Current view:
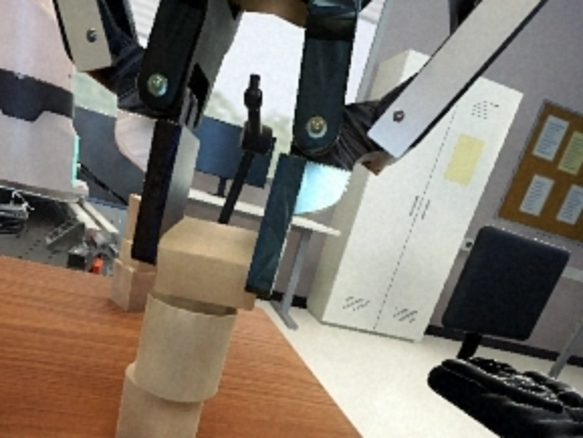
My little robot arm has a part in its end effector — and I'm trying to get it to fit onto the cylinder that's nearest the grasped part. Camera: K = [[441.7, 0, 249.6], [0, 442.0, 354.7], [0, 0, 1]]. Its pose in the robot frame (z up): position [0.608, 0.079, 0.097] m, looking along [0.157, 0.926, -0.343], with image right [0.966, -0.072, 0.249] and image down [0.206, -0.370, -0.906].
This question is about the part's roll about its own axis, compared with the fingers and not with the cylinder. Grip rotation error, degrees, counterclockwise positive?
+10°

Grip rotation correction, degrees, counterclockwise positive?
-10°

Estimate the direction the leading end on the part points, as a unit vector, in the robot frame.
[0.05, 0.23, -0.97]

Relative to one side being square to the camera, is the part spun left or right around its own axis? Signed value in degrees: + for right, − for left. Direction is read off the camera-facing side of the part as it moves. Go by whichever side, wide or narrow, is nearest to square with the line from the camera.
-1

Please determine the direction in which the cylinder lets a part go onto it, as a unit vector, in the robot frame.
[0.00, 0.00, -1.00]

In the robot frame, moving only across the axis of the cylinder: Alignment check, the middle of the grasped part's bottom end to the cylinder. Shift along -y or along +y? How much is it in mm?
Unclear from this view: somewhere between 10.0 mm -y and 1.0 mm +y. I'd look again from closer, or from another side.

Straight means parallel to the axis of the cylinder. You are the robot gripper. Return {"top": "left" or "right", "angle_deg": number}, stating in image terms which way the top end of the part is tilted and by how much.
{"top": "left", "angle_deg": 3}

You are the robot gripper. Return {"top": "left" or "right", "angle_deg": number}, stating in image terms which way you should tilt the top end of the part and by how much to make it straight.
{"top": "right", "angle_deg": 3}

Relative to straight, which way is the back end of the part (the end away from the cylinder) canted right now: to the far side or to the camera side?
Camera side

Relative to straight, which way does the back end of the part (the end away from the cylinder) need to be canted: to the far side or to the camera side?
Far side

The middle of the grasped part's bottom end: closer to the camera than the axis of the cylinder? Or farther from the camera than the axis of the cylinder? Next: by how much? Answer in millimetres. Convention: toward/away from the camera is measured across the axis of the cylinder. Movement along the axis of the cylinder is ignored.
Unclear from this view: probably between 3.0 mm closer and 8.0 mm farther. A closer look or another angle would help.

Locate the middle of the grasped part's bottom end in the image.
(207, 281)

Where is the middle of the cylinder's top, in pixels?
(194, 299)

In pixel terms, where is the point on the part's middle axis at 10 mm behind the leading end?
(212, 252)

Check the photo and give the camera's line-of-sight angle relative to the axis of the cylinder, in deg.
75 degrees

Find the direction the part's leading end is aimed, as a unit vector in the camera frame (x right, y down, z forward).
[-0.21, 0.80, 0.56]

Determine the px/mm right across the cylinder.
3.2

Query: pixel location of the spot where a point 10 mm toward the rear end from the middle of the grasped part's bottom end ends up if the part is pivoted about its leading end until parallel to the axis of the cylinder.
(214, 250)

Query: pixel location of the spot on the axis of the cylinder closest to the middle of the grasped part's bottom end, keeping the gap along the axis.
(198, 280)

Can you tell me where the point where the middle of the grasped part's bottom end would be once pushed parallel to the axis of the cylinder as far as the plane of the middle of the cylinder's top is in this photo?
(203, 299)
